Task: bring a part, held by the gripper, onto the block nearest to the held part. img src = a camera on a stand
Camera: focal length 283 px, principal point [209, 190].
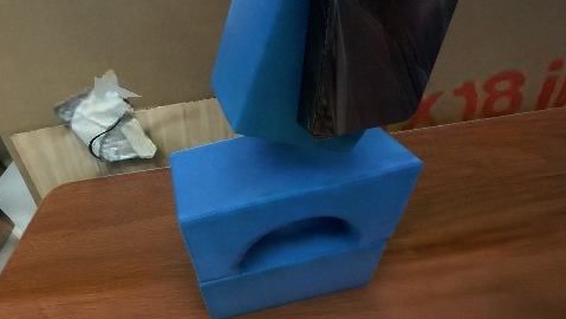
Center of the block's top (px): [280, 156]
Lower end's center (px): [273, 116]
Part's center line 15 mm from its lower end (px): [300, 54]
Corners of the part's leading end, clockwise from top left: [208, 84], [300, 104], [351, 155], [232, 134]
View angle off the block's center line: 53 degrees
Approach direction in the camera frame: [0.16, 0.72, 0.68]
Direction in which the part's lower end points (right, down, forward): [-0.26, 0.77, 0.58]
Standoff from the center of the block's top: 11 mm
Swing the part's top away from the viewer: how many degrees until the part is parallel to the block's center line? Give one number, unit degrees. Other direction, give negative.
-11
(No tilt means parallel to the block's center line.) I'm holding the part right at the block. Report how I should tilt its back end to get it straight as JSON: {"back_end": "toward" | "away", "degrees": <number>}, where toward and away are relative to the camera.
{"back_end": "toward", "degrees": 11}
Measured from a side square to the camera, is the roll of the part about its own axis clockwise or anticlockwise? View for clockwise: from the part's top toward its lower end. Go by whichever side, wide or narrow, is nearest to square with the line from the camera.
Anticlockwise
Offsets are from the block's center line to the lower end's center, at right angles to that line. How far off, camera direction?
3 mm too far from the camera.
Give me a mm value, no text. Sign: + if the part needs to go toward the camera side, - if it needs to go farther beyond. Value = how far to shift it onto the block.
3
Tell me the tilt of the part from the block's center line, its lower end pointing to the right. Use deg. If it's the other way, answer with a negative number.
-23
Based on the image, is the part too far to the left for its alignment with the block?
Yes
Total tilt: 25 degrees
